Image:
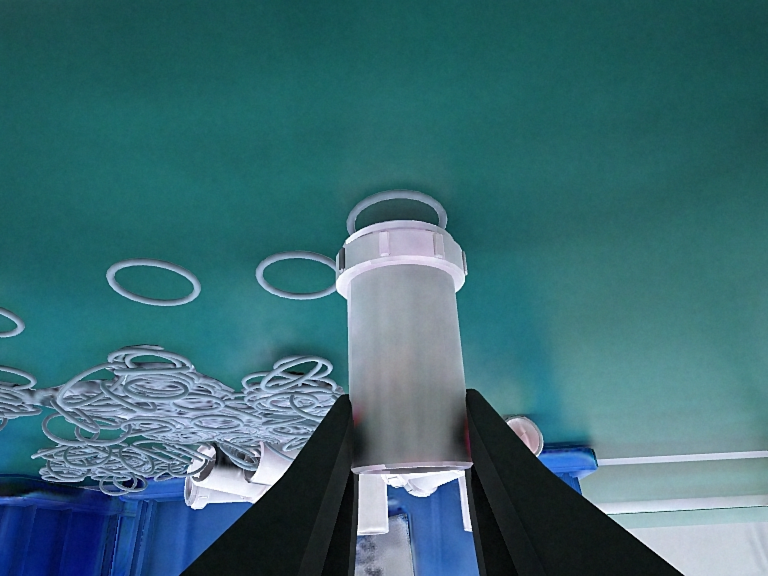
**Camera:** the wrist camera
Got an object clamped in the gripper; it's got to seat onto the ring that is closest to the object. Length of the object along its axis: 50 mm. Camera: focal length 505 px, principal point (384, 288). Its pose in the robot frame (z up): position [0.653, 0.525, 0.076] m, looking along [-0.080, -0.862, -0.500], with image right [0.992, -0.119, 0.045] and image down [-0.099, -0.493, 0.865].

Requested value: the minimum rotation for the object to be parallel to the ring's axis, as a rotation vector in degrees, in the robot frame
[-7, 1, 0]
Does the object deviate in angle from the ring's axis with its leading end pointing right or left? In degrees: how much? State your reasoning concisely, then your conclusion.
Leading end at (398, 247)
50 mm back along its center line: (411, 468)
If it were straight, that would be at (413, 464)
The difference has a component of 2.2 px left
At about 5.13 px/mm, that's 2.2 / 5.13 = 0.4 mm
Its back end leans asin(0.4 / 50) = 0° that way
Answer: 0 degrees
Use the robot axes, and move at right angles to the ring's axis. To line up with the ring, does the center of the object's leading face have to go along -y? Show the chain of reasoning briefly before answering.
Move right ≈ 0.1 mm, along [1.00, -0.05, 0.00]
Move farther from the camera ≈ -1.7 mm, along [-0.05, -1.00, 0.00]
y: 0.1 × -0.05 + -1.7 × -1.0 = 1.7 mm
Answer: No
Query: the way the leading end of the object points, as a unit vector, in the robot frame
[0.02, 0.12, -0.99]
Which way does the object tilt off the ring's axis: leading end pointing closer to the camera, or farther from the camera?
Closer
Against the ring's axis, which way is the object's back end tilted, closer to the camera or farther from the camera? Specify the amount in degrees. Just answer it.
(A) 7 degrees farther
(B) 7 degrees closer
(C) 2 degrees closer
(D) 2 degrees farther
A
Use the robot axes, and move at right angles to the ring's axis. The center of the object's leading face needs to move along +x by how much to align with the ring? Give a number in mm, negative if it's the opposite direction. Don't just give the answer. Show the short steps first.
Move right ≈ 0.1 mm, along [1.00, -0.05, 0.00]
Move farther from the camera ≈ -1.7 mm, along [-0.05, -1.00, 0.00]
x: 0.1 × 1.0 + -1.7 × -0.05 = 0.2 mm
Answer: 0.2
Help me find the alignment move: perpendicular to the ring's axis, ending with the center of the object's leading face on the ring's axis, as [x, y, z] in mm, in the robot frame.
[0.1, 1.7, 0.0]
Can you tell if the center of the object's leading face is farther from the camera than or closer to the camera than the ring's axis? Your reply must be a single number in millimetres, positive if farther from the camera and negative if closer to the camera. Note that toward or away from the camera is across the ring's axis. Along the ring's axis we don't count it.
1.7
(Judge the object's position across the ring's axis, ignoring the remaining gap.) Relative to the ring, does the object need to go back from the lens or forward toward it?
Forward toward the lens, 1.7 mm.
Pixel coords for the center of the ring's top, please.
(396, 227)
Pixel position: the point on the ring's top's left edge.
(346, 231)
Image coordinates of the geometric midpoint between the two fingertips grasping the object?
(408, 412)
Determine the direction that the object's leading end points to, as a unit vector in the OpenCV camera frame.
[-0.04, -0.92, 0.39]
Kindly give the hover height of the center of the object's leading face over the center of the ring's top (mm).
4.6 mm
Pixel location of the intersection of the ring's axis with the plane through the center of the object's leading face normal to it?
(398, 243)
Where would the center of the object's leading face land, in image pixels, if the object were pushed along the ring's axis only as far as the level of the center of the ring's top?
(397, 231)
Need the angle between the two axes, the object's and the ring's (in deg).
7 degrees
